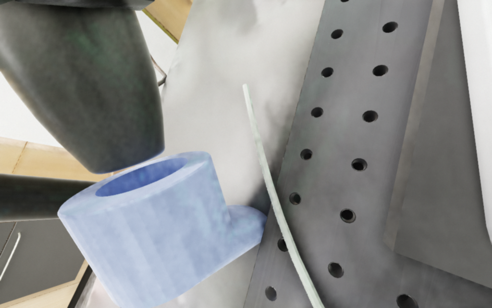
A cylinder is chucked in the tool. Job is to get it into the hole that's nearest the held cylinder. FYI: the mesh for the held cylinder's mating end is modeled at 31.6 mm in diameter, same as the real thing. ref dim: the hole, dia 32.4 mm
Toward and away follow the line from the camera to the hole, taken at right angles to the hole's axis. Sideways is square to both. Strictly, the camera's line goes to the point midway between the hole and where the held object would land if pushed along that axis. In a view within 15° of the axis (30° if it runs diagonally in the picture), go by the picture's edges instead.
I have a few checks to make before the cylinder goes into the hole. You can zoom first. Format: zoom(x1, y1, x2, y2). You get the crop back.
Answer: zoom(0, 0, 290, 290)
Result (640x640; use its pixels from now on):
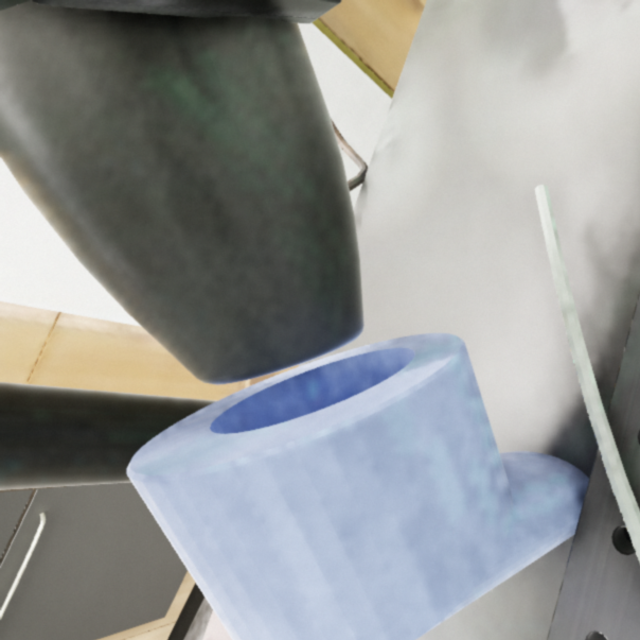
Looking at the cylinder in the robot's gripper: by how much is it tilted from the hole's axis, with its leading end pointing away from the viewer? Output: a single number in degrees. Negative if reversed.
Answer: -0.7
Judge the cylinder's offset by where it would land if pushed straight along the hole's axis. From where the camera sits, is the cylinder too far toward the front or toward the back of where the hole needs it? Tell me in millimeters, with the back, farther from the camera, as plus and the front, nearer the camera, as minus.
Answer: +3 mm
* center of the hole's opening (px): (323, 382)
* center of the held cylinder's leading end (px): (292, 357)
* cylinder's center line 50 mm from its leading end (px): (147, 31)
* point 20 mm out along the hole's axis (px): (275, 271)
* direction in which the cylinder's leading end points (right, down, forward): [0.24, 0.93, 0.26]
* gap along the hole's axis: 5 mm
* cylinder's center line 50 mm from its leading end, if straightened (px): (144, 29)
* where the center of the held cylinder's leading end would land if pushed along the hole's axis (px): (305, 385)
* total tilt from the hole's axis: 0.7°
